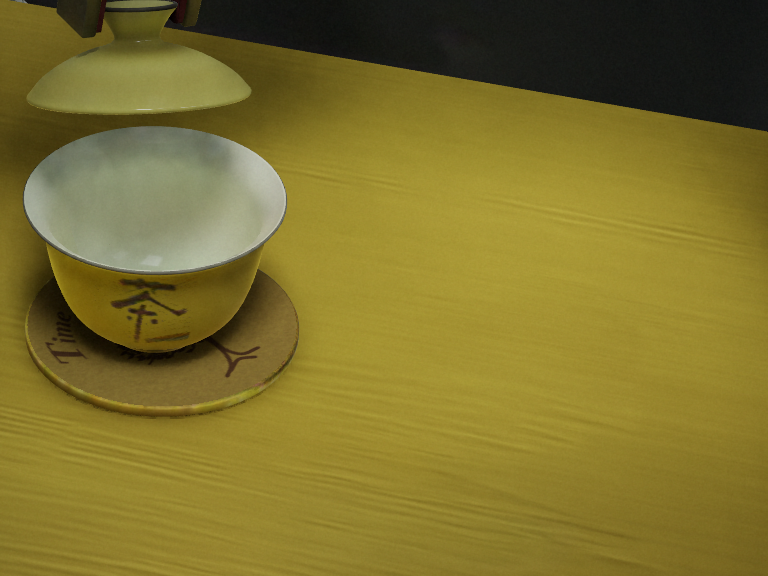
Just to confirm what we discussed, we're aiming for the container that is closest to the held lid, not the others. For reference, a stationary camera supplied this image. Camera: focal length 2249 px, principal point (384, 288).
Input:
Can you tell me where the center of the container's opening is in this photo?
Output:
(155, 196)
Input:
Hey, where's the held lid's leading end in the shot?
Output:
(139, 97)
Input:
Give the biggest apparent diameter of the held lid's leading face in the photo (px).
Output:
225
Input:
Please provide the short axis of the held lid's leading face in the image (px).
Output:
33
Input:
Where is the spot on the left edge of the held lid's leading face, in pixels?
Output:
(26, 100)
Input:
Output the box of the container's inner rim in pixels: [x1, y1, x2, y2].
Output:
[28, 129, 281, 269]
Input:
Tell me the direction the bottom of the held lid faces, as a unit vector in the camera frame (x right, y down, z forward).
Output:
[0.02, 0.97, 0.23]
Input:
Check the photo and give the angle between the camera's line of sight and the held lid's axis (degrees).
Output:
82
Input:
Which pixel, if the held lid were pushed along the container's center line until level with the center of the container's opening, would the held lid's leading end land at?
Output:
(139, 191)
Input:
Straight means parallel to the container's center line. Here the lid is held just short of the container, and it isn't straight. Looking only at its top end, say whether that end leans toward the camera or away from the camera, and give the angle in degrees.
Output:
Away from the camera, 23°
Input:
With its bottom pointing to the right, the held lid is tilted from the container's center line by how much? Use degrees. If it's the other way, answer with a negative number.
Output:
3
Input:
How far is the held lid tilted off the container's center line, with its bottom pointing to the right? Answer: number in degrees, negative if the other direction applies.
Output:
3
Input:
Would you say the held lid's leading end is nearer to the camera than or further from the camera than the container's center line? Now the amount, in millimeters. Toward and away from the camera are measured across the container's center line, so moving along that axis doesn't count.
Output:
3 mm further
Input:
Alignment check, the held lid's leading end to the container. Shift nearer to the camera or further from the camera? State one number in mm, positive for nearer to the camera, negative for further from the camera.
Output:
3
